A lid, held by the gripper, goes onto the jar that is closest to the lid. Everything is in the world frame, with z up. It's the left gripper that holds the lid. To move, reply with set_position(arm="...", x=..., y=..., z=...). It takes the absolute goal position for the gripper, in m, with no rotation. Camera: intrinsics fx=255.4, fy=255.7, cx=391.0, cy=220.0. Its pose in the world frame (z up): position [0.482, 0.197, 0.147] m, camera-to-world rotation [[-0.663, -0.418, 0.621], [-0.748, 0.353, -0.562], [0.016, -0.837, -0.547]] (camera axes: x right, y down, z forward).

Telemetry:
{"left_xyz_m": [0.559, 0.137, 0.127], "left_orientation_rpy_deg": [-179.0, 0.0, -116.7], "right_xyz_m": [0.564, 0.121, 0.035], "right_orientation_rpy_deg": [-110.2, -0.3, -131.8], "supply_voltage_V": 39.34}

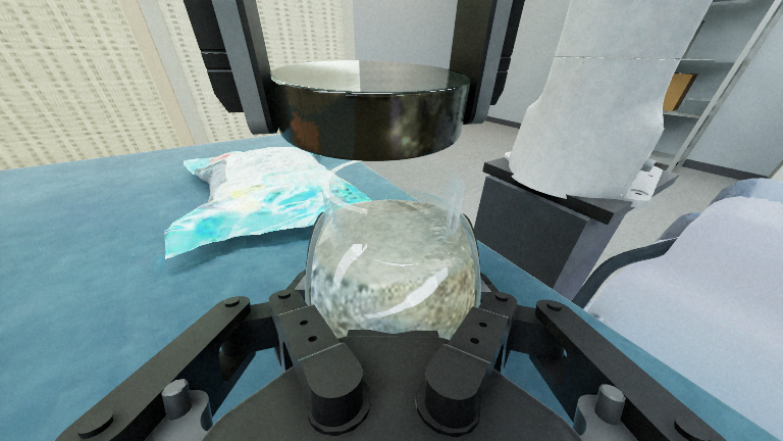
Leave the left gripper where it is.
set_position(arm="left", x=0.559, y=0.137, z=0.127)
